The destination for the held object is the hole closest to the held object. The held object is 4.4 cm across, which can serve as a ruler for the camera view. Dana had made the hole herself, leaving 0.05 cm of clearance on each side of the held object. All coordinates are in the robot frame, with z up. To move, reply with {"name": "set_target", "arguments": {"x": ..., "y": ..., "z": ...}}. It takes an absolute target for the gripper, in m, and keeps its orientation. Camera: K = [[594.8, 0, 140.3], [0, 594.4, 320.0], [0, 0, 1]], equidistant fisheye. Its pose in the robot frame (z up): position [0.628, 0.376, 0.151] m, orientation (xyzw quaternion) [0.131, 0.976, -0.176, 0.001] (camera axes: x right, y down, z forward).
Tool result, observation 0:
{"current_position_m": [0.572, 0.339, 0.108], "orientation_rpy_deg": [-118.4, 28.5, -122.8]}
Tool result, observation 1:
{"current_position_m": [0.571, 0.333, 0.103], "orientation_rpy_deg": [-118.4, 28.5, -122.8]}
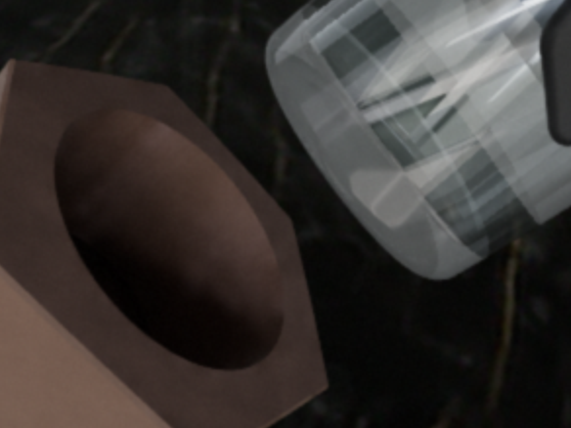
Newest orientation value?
[-118.4, 28.5, -122.8]
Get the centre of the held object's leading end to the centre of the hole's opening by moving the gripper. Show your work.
Now at [0.571, 0.333, 0.103]
Move by [0.027, 0.001, -0.007]
x: 0.571 + 0.027 = 0.598
y: 0.333 + 0.001 = 0.334
z: 0.103 - 0.007 = 0.096
Answer: {"name": "set_target", "arguments": {"x": 0.598, "y": 0.334, "z": 0.096}}
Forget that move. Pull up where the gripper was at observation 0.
[0.572, 0.339, 0.108]
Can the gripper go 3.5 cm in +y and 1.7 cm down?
{"name": "set_target", "arguments": {"x": 0.571, "y": 0.368, "z": 0.086}}
